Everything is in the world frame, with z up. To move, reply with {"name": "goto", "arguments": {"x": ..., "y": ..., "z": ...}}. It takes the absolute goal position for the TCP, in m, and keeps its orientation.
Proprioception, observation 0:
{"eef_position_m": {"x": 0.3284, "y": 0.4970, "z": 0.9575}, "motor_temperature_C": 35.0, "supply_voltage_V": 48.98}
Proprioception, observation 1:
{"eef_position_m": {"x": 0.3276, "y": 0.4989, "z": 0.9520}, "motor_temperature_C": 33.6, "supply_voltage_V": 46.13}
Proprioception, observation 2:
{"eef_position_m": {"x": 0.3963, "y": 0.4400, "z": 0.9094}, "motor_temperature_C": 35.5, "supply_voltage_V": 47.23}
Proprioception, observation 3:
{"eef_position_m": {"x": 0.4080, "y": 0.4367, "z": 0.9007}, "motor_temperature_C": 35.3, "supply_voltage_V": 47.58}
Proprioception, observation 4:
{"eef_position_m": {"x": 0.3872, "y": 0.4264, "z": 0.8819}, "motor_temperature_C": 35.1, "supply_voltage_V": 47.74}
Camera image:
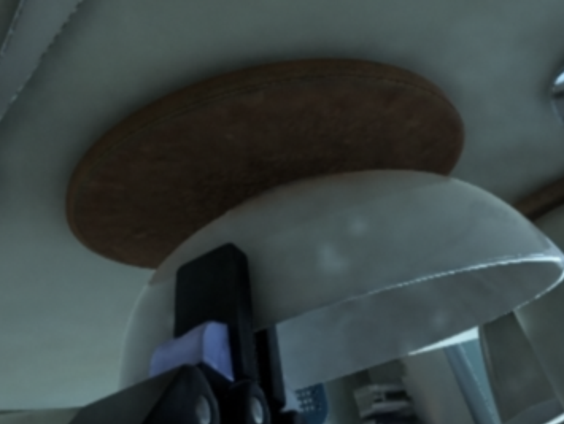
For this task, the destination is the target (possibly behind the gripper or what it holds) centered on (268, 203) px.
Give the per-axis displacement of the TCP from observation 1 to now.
{"x": 0.0596, "y": -0.0725, "z": -0.0701}

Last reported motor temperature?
35.1 C

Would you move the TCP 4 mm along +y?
{"name": "goto", "arguments": {"x": 0.3872, "y": 0.4304, "z": 0.8819}}
